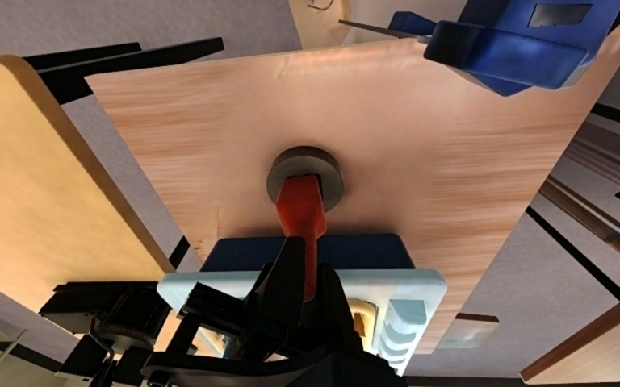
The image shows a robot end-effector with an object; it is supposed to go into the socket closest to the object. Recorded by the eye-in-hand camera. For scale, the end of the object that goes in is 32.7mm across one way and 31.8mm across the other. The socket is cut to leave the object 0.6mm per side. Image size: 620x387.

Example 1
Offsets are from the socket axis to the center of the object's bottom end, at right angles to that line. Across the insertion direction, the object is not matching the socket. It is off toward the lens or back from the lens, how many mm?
Toward the lens, 2.8 mm.
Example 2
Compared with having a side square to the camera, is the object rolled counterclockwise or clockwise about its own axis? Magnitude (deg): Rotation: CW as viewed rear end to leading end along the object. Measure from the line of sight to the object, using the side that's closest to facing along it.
Counterclockwise, 10°
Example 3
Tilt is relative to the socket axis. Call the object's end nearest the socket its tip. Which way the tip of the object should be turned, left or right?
It should be turned to the right.
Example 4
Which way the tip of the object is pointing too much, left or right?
It points too much to the left.
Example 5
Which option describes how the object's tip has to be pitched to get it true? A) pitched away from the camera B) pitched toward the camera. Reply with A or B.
B
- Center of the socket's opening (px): x=304, y=189
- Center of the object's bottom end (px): x=301, y=192
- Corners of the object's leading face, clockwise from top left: x=281, y=179, x=316, y=173, x=321, y=205, x=288, y=210
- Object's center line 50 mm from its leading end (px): x=301, y=226
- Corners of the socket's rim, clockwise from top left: x=284, y=176, x=320, y=173, x=323, y=202, x=290, y=204
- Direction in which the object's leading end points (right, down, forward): [-0.03, -0.48, 0.87]
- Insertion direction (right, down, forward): [0.04, -0.61, 0.79]
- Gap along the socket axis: 8.6 mm
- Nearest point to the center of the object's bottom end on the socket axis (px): x=304, y=195
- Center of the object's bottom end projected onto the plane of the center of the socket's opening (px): x=302, y=187
